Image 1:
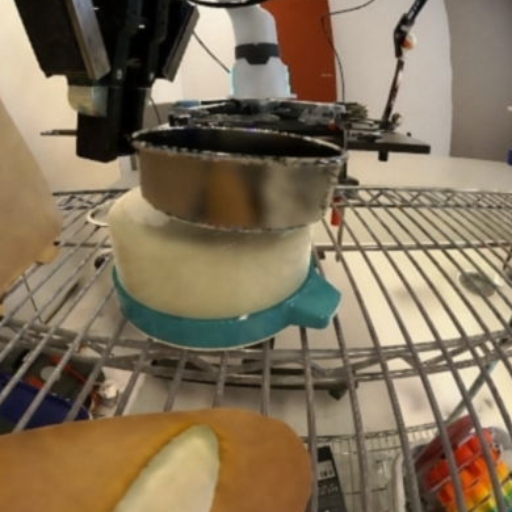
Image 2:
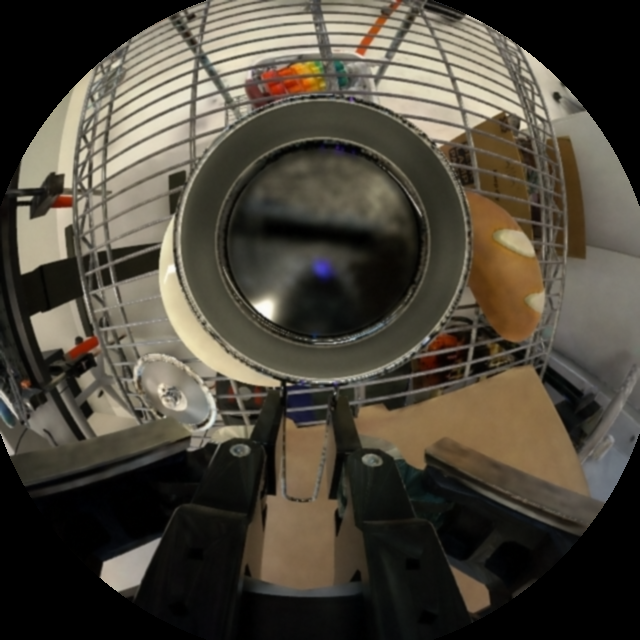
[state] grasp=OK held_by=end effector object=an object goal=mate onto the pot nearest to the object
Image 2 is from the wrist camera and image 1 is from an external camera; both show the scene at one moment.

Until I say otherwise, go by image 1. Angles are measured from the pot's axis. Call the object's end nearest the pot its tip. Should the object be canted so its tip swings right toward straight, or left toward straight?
Right

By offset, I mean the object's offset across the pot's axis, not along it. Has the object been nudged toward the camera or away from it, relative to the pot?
Toward it

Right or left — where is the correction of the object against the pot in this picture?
Left

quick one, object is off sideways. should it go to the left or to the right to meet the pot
to the left
